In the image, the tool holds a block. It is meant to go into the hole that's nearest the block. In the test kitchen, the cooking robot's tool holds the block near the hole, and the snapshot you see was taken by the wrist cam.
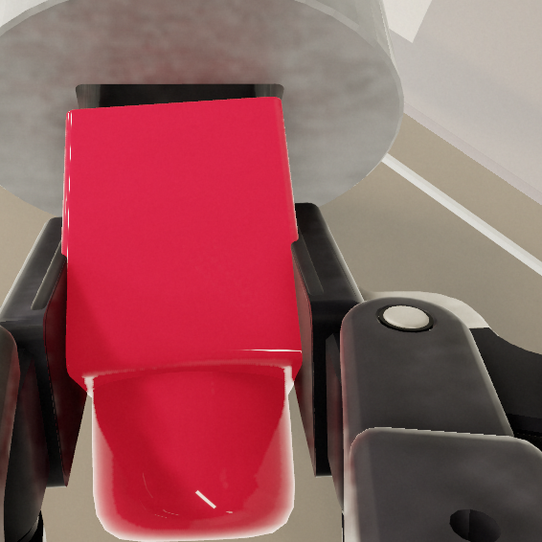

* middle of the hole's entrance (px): (178, 142)
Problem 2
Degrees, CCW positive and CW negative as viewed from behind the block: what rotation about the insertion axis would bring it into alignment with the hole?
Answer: -4°
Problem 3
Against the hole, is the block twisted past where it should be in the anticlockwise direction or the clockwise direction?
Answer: anticlockwise
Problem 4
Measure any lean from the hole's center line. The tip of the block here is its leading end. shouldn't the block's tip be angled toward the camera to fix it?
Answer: no
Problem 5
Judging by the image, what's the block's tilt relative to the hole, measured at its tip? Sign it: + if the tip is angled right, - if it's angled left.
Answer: -2°
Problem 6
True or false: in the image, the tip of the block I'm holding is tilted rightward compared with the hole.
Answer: False
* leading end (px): (178, 152)
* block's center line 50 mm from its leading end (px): (193, 481)
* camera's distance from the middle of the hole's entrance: 12.4 cm
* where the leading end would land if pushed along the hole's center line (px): (178, 122)
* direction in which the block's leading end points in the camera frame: [-0.04, -0.90, 0.44]
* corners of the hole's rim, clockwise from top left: (74, 84), (285, 83), (261, 189), (94, 189)
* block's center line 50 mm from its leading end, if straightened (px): (181, 478)
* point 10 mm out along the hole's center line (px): (179, 191)
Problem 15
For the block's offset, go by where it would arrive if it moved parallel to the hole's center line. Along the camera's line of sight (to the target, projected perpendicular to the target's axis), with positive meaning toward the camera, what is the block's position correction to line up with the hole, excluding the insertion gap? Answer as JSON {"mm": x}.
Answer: {"mm": -6}
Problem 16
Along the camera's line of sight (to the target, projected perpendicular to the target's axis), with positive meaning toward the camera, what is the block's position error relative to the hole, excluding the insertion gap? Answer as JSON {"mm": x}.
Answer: {"mm": 6}
